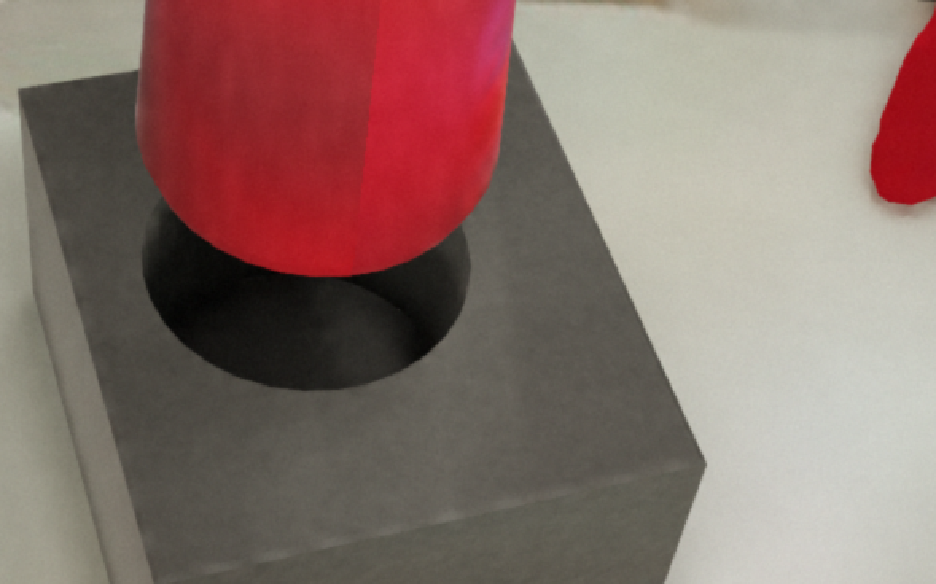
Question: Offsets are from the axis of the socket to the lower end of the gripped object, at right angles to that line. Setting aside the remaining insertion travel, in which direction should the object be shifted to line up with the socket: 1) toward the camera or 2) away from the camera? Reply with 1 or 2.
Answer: 2
